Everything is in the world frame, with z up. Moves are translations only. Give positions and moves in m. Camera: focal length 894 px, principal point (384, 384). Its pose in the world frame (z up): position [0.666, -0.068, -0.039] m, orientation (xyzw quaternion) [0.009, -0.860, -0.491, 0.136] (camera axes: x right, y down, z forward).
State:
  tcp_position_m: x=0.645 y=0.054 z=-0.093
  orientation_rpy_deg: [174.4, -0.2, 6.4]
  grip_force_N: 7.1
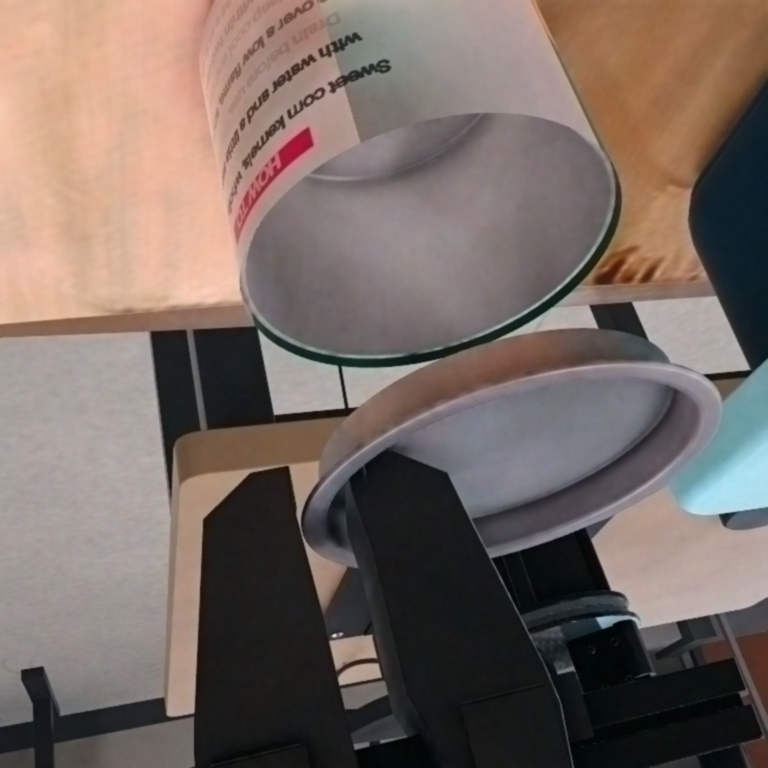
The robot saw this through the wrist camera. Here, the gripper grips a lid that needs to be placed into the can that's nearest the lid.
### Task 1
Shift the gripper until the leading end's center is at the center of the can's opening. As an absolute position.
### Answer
x=0.647 y=0.050 z=-0.126
